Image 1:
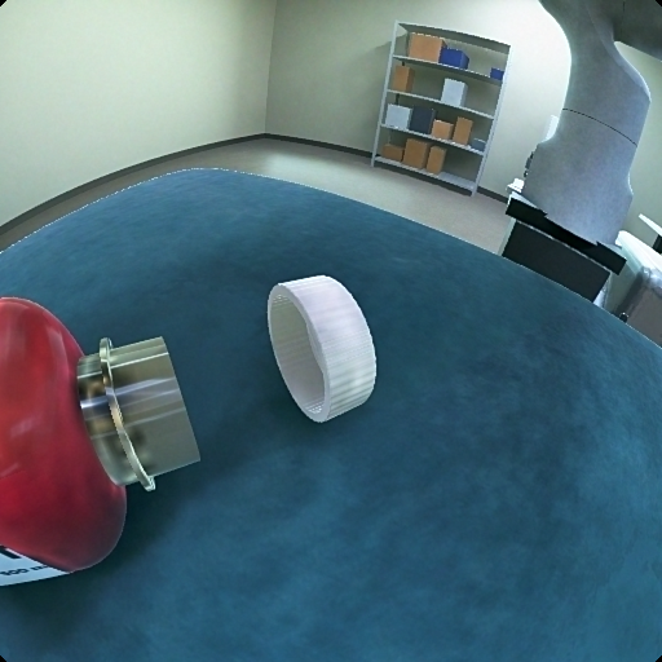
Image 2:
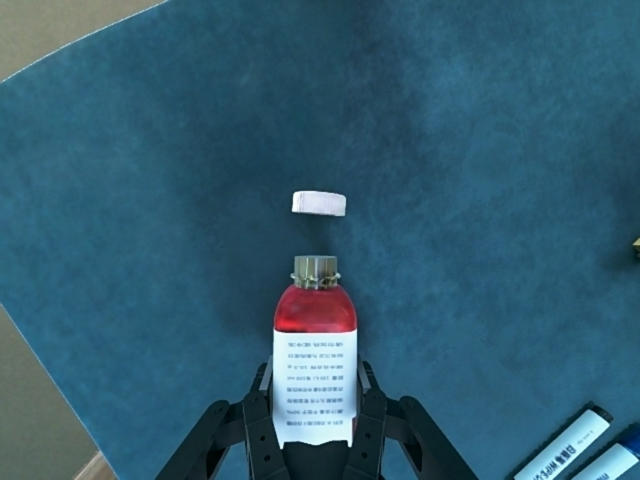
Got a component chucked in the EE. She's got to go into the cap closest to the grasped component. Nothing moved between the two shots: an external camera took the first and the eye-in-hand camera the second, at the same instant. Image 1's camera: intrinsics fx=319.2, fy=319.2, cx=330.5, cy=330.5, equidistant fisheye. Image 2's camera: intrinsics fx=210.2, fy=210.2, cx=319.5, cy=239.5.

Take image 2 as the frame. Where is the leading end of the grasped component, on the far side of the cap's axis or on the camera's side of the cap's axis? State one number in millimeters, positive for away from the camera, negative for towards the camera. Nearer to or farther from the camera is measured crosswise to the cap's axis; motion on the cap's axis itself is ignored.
2.0

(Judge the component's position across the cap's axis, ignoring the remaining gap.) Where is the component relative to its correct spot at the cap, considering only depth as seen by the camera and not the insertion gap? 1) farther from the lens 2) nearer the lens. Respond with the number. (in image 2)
1

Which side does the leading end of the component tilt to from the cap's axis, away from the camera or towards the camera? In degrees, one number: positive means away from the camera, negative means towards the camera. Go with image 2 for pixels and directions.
7

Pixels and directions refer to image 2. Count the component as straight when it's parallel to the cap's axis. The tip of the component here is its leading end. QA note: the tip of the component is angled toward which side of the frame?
Left

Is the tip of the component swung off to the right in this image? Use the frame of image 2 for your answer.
No.

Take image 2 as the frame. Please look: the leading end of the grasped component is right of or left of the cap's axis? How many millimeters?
right, 0.4 mm

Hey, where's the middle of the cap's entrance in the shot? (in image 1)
(293,355)

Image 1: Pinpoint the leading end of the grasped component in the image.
(177,399)

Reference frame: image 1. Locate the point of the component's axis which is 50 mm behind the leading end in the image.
(10,447)

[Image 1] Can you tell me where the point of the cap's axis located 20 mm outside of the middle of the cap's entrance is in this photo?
(224,377)

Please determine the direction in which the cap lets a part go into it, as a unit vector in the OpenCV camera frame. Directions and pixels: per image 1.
[0.86, -0.27, 0.44]

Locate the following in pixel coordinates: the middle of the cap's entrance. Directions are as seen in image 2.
(318,213)

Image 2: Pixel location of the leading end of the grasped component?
(315,256)

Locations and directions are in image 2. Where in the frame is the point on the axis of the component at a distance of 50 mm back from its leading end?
(315,320)

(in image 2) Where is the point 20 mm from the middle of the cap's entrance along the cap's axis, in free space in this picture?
(316,239)

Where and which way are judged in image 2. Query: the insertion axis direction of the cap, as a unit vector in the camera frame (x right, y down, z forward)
[0.08, -0.99, -0.10]

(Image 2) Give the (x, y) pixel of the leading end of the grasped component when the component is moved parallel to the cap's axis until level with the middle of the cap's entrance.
(319,213)

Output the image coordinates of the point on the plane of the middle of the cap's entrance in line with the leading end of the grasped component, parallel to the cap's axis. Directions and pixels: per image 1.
(294,361)

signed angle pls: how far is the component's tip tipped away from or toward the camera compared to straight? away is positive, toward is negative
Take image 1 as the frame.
+8°
